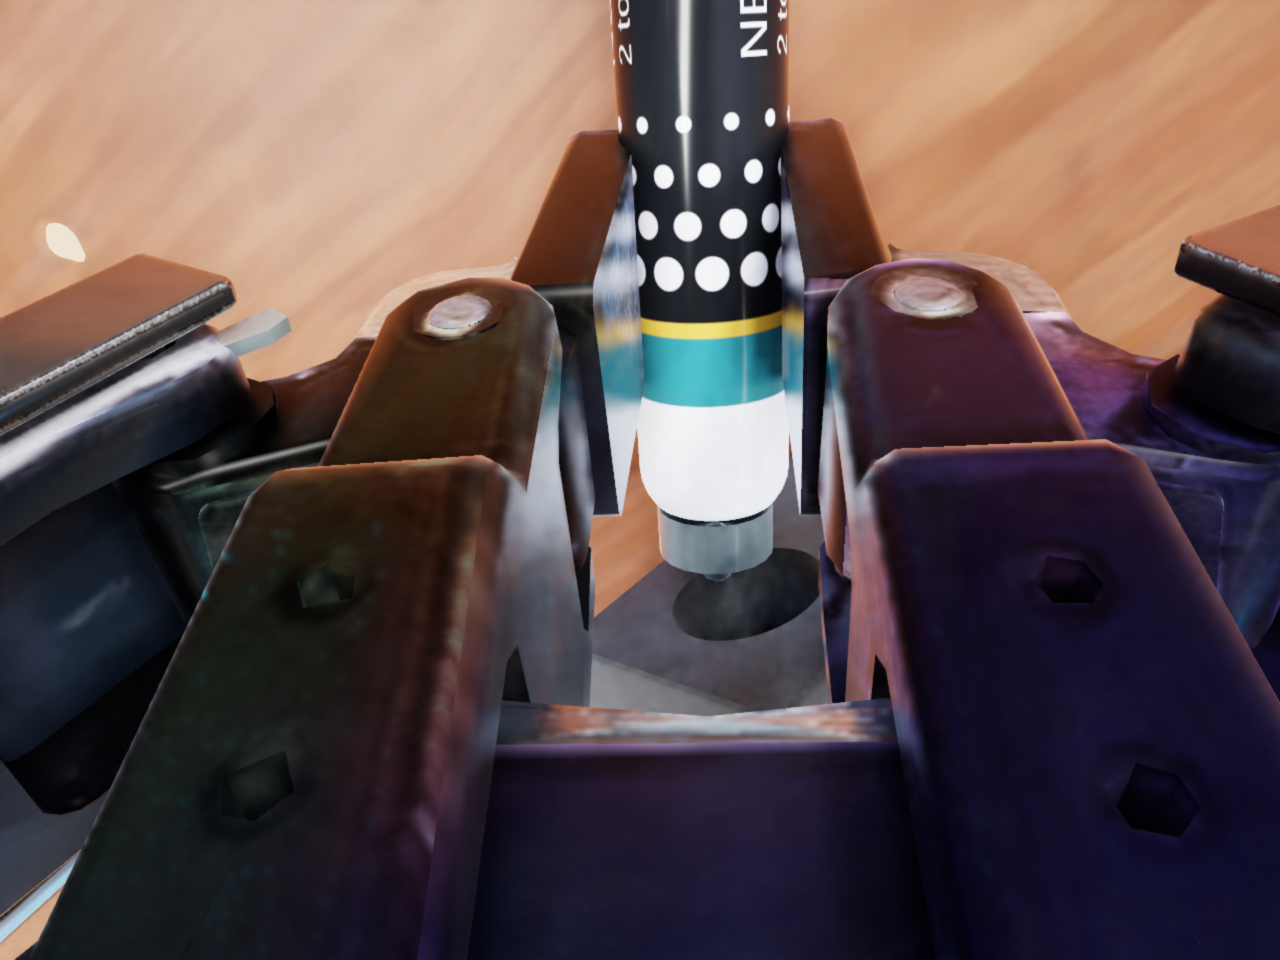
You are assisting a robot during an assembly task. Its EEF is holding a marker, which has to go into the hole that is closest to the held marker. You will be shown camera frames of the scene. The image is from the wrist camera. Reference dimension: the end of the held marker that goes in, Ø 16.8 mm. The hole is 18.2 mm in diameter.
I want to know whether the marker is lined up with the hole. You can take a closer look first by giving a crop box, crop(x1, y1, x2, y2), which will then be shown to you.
crop(290, 50, 970, 730)
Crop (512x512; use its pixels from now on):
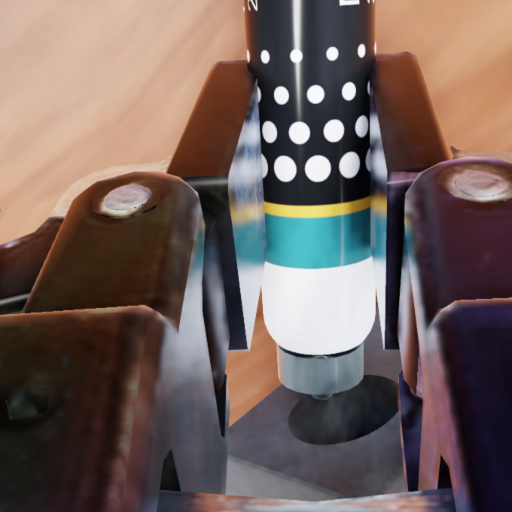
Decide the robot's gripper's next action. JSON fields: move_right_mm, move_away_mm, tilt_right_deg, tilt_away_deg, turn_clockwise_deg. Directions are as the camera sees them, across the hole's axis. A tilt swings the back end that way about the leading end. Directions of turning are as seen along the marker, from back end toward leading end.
{"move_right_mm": 2.8, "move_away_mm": -2.5, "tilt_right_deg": -15, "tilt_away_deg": 0, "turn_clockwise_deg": 0}
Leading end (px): (321, 398)
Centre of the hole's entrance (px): (344, 407)
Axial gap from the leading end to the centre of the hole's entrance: 1 mm
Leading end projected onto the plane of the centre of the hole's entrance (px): (324, 405)
